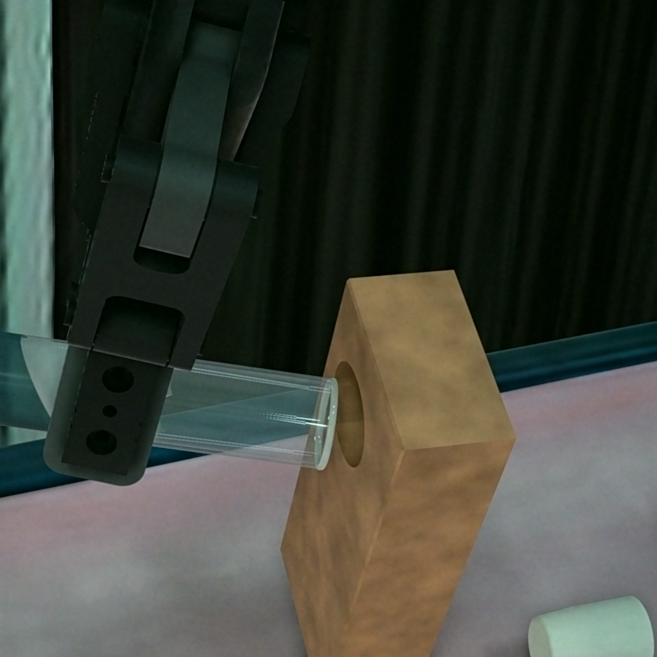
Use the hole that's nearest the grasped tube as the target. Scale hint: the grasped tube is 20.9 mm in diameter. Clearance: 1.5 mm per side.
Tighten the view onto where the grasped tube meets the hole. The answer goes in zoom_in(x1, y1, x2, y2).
zoom_in(130, 300, 380, 550)
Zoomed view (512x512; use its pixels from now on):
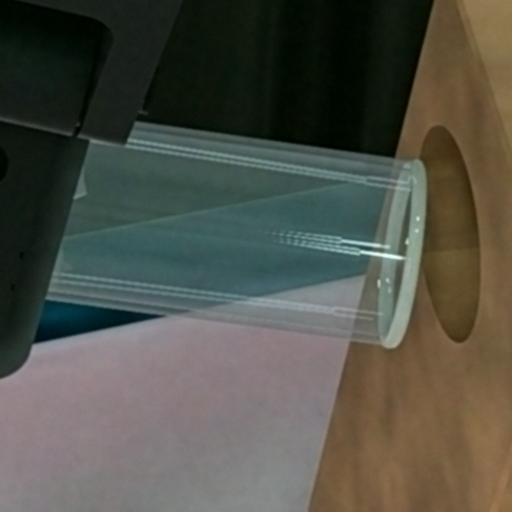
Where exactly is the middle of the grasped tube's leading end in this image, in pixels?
[409, 254]
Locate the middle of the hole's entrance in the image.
[447, 233]
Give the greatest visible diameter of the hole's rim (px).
219
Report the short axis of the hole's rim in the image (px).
60
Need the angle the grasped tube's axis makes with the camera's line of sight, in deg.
83
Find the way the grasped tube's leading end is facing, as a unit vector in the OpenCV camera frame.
[0.98, 0.14, 0.12]
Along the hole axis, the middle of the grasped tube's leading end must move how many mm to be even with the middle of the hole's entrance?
3.7 mm
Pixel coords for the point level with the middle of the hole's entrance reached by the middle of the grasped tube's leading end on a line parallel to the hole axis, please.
[441, 250]
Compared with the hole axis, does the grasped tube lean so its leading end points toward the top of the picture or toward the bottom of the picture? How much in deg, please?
14° down
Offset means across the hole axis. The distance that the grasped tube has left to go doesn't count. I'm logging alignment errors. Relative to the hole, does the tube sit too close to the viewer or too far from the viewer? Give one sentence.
It sits too far from the viewer.
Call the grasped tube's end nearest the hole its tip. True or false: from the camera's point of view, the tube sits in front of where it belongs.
False
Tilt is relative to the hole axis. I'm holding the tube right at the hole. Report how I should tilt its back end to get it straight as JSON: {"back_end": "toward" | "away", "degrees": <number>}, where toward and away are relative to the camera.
{"back_end": "toward", "degrees": 8}
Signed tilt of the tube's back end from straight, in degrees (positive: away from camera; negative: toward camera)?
+8°
